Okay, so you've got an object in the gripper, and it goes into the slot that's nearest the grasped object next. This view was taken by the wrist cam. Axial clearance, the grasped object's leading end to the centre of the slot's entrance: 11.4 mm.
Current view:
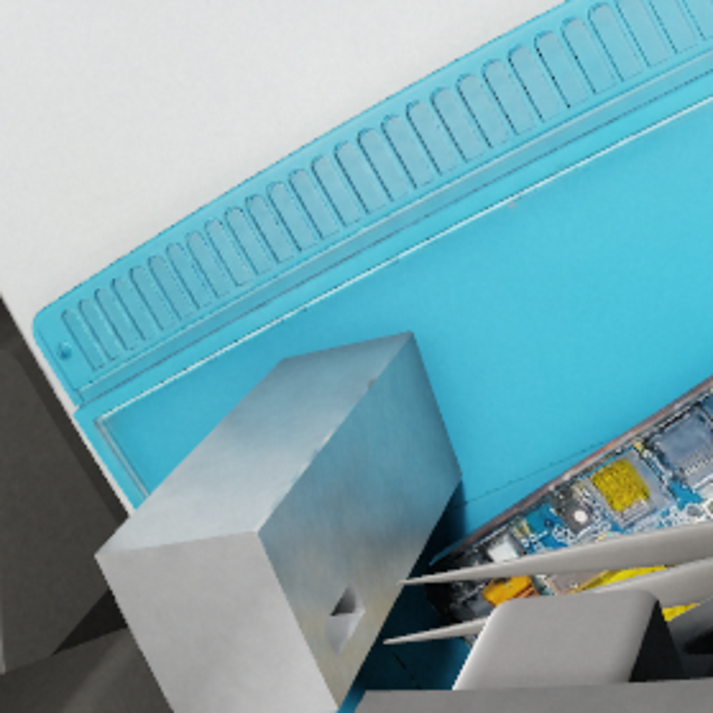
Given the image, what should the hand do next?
Turn the object 17° clockwise, as seen from its tail end. Shift the object 4.6 mm to the far side. Then push it straight in.

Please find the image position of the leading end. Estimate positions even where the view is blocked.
(390, 612)

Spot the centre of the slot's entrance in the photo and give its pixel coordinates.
(345, 618)

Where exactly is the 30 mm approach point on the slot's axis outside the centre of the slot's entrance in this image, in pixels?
(498, 597)

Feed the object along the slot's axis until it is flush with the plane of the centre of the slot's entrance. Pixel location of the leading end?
(333, 619)

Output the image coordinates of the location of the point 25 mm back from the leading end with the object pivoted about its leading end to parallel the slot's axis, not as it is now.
(523, 593)
